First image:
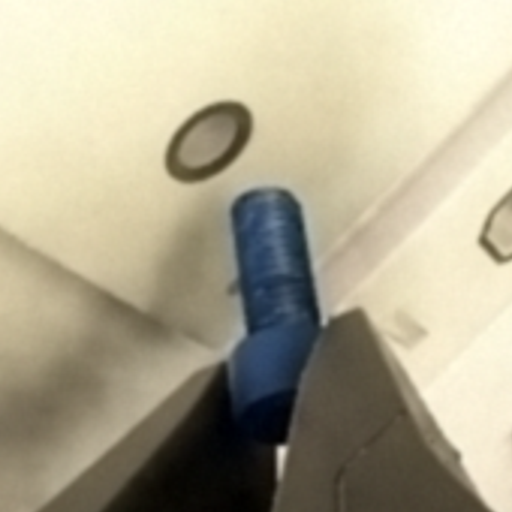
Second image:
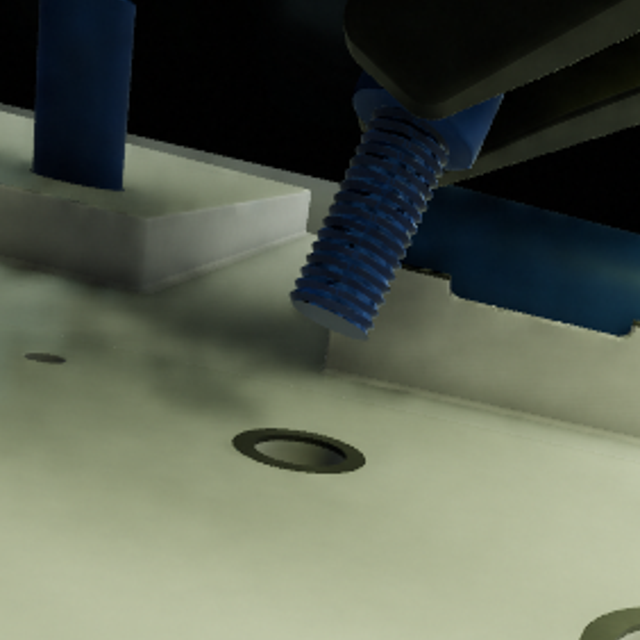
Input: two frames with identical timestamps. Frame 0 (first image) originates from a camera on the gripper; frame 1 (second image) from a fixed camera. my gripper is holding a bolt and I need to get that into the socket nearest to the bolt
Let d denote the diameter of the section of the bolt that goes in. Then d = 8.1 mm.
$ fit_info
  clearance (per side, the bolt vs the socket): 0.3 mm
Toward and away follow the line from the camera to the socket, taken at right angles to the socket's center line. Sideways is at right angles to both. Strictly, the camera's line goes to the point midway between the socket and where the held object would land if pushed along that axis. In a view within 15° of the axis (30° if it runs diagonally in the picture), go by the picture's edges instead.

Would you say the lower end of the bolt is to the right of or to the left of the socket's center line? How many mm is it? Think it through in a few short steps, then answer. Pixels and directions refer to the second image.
Leading end at (328, 319), socket at (300, 449)
Gap along the axis ≈ 13.2 mm
Pushed straight in, it lands at (308, 450)
Its miss has a component of 8.2 px right
Scale that way ≈ 10.67 px/mm
Offset = 8.2 / 10.67 = 0.8 mm
Answer: Right, 0.8 mm
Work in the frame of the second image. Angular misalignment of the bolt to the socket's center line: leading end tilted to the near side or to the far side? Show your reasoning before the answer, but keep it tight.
If it were straight, the bolt would be seen about 79° from end-on
It's seen about 102° from end-on
Its back end leans 102 - 79 = 23° to the far side, so its leading end points to the near side
Answer: Near side
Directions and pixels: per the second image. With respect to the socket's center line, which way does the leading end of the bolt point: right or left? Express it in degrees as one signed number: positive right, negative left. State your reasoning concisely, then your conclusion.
Leading end at (328, 319)
20 mm back along its center line: (411, 135)
If it were straight, that would be at (361, 95)
The difference has a component of 58.9 px right
At about 11.37 px/mm, that's 58.9 / 11.37 = 5.2 mm
Its back end leans asin(5.2 / 20) = 15° that way, so its leading end points left
Answer: -15
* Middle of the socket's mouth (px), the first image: (209, 142)
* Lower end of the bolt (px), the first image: (265, 208)
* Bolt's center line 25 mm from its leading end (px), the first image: (293, 391)
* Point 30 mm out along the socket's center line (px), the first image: (357, 302)
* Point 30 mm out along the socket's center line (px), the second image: (346, 130)
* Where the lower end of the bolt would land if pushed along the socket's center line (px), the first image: (205, 142)
